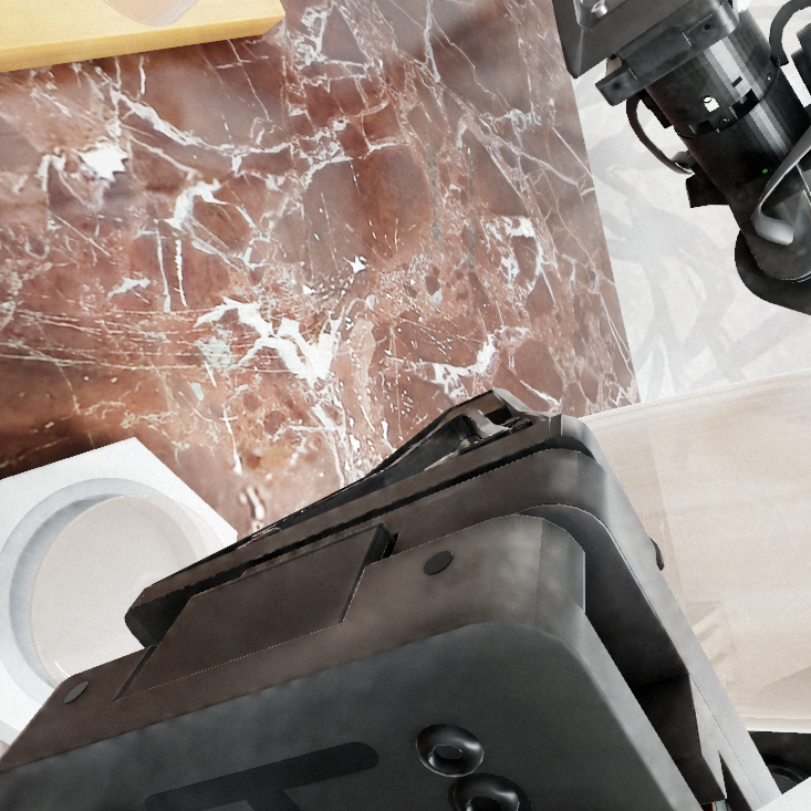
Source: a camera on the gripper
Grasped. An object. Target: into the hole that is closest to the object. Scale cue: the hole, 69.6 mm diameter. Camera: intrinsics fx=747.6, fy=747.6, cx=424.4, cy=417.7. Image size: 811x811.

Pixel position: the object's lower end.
(141, 601)
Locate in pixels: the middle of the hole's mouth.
(114, 593)
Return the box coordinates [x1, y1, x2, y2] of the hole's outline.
[9, 494, 201, 701]
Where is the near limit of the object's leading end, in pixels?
(28, 616)
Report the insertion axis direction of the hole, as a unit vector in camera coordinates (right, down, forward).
[-0.77, 0.21, 0.60]
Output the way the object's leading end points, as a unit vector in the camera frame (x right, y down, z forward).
[-0.76, 0.20, 0.62]
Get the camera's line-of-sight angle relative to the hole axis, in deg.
29 deg
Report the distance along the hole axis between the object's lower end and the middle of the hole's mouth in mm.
26.6 mm
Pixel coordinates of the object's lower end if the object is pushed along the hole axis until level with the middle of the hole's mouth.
(98, 606)
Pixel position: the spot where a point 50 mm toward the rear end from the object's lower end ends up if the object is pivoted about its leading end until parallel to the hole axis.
(239, 589)
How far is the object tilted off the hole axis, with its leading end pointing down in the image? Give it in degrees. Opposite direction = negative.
-1
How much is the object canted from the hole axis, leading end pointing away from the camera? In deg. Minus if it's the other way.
1
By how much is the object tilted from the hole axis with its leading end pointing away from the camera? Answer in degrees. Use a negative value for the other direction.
1
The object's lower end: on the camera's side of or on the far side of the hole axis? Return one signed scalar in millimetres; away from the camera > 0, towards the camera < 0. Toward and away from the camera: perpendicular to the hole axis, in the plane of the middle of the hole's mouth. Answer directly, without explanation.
-6.1
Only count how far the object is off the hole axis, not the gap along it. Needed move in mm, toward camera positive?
-6.1 mm
